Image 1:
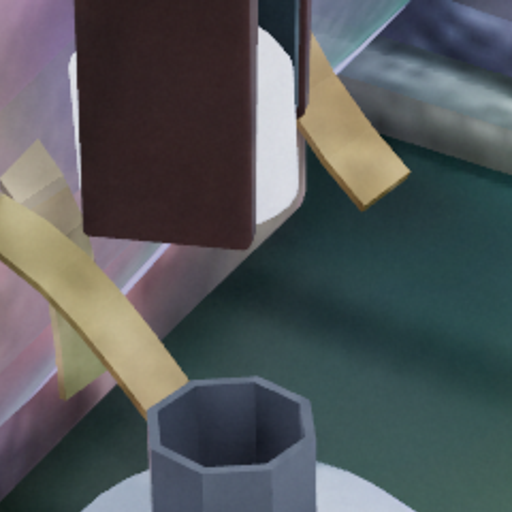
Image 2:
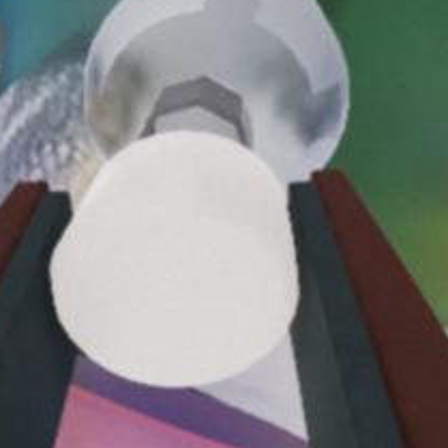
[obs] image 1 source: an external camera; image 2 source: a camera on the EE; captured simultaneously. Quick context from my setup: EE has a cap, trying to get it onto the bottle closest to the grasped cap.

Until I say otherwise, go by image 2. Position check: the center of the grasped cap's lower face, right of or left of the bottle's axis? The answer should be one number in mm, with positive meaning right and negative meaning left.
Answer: 1.1
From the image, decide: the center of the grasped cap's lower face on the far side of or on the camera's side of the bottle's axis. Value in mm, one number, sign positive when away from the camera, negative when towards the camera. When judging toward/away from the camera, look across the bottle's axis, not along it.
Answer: -5.6
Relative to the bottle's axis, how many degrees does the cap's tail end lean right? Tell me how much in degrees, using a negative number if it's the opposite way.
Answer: 4
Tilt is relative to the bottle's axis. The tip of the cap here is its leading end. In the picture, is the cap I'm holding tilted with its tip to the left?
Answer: Yes
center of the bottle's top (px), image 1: (230, 423)
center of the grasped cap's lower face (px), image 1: (188, 182)
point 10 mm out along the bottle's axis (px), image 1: (228, 360)
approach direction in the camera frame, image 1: [0.02, 0.82, 0.57]
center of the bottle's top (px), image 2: (193, 155)
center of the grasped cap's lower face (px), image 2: (186, 225)
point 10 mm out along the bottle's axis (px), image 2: (188, 178)
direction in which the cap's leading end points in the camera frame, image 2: [0.04, -0.37, 0.93]
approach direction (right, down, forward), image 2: [0.11, -0.35, 0.93]
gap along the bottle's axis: 35.2 mm
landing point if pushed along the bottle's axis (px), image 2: (205, 130)
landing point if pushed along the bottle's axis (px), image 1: (195, 409)
